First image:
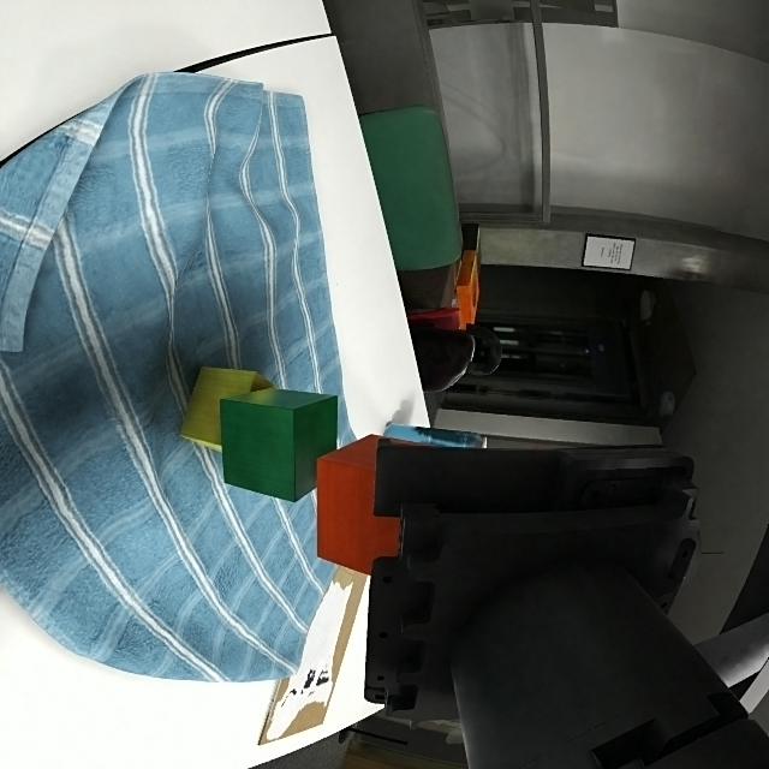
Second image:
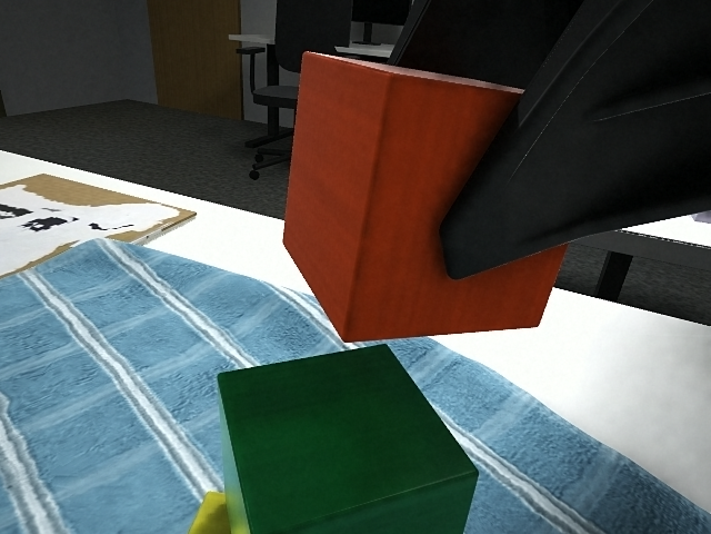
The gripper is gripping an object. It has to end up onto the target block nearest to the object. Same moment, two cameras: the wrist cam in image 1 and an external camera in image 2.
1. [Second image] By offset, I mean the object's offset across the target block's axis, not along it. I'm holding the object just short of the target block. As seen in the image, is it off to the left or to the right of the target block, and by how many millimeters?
To the right, 12.2 mm
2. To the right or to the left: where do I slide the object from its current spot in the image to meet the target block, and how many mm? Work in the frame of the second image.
To the left, 12.2 mm
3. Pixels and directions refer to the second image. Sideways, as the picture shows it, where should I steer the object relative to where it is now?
Further left
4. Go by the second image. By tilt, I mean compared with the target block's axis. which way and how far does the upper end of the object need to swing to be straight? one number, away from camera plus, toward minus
-3.9°
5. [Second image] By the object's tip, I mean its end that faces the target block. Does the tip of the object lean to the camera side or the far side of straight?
It leans to the camera side, by 3.9°.
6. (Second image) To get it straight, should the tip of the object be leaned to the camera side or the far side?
Lean it 3.9° to the far side.
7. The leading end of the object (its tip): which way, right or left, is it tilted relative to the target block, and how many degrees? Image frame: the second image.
Left, 4.8°
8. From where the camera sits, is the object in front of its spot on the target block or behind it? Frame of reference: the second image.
behind
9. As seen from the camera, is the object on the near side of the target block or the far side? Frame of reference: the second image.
far
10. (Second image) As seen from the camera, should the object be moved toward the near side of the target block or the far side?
near
